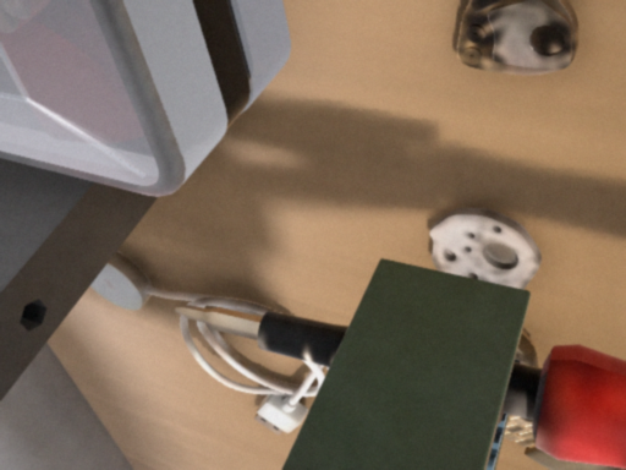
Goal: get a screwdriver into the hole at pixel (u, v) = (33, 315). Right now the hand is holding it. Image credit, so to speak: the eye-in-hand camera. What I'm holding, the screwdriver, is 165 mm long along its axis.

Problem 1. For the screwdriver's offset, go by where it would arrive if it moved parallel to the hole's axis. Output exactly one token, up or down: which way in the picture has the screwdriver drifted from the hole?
up
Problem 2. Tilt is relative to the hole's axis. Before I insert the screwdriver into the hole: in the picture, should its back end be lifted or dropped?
Dropped
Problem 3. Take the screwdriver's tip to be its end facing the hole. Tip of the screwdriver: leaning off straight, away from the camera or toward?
Toward
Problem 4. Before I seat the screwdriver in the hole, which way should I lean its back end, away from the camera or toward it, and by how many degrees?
Toward the camera, by 6 degrees.
